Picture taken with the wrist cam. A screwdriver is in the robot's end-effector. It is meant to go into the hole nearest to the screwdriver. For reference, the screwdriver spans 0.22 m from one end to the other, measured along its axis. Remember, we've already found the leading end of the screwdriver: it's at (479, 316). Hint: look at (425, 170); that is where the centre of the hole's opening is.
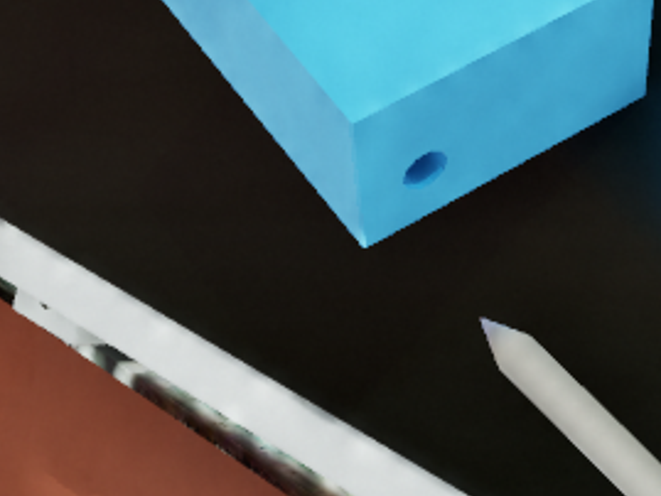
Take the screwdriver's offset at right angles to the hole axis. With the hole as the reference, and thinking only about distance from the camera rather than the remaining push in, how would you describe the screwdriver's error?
Closer to the camera than the target

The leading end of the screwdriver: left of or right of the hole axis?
left

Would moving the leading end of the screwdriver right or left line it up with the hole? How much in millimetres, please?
6 mm right
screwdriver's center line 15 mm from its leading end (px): (573, 410)
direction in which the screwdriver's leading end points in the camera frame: [-0.69, -0.63, 0.37]
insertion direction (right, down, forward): [-0.62, -0.67, 0.40]
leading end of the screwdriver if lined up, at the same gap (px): (532, 296)
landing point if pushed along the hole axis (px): (372, 187)
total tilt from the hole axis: 5 deg
